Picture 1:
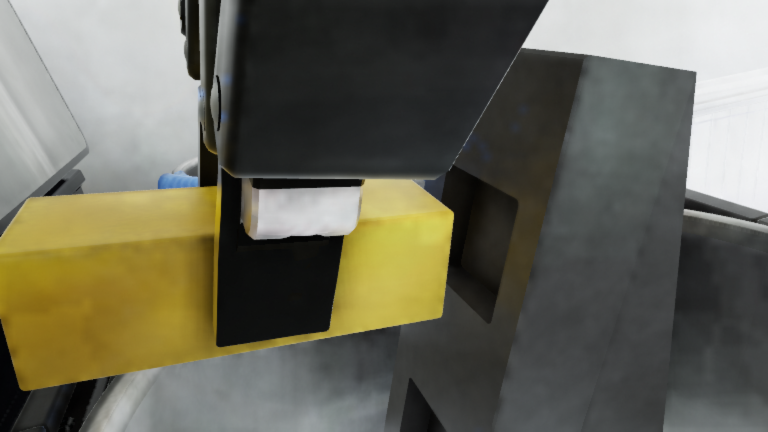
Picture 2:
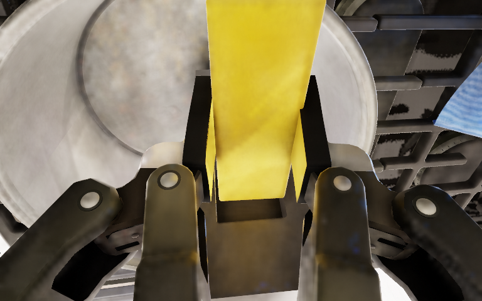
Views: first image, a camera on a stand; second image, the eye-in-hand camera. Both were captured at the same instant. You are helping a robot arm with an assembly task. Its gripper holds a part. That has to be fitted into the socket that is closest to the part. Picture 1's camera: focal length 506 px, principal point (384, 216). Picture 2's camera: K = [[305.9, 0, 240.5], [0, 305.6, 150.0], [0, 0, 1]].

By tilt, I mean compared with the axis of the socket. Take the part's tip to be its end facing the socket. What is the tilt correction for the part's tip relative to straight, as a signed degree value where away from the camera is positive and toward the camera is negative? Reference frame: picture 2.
+5°

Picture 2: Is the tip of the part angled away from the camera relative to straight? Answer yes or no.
no

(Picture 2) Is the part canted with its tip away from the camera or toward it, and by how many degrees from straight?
Tip toward the camera, 5°

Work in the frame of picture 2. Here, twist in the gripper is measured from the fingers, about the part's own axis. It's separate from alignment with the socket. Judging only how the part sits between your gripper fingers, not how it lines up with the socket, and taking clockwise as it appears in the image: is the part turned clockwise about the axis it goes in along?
No

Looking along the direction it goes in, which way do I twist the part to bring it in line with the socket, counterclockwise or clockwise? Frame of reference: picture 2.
Twist it 2° counterclockwise.

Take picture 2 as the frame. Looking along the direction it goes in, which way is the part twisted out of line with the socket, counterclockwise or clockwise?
It's twisted 2° clockwise out of line.

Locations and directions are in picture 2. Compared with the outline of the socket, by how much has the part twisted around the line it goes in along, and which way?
Clockwise, 2°.
